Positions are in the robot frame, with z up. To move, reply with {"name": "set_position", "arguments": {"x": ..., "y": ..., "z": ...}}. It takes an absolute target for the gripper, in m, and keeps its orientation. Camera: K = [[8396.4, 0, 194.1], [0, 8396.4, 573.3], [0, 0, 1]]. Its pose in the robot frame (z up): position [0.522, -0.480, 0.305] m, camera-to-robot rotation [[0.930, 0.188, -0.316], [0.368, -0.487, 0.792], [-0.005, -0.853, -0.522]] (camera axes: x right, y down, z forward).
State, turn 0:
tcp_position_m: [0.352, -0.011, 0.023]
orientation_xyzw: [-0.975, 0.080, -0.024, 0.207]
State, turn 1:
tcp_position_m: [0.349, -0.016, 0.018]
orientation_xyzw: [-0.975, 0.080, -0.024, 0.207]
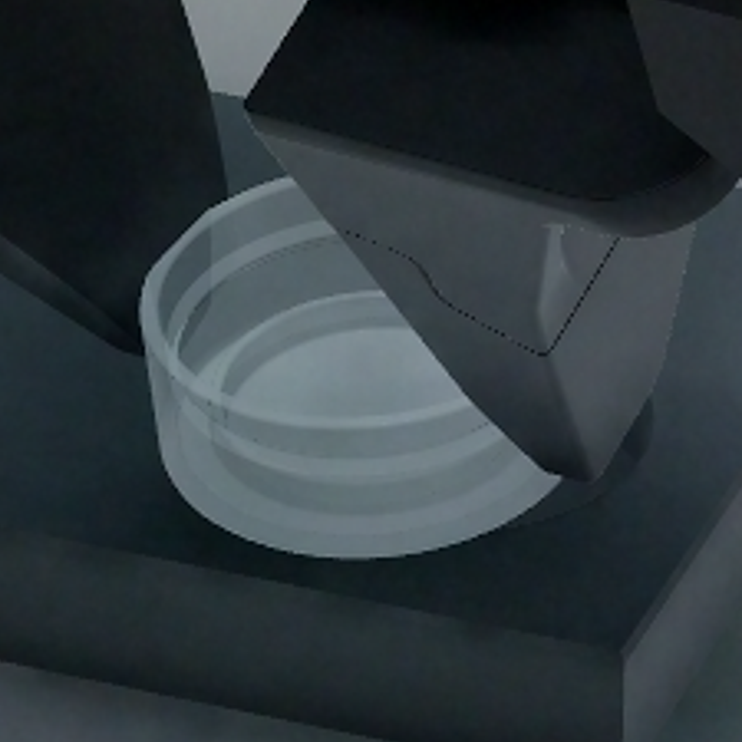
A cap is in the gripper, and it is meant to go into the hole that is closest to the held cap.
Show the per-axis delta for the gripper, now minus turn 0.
[-0.003, -0.005, -0.005]
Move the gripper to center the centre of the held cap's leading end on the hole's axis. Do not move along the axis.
{"name": "set_position", "arguments": {"x": 0.349, "y": -0.007, "z": 0.018}}
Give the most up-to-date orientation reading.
[-0.975, 0.080, -0.024, 0.207]
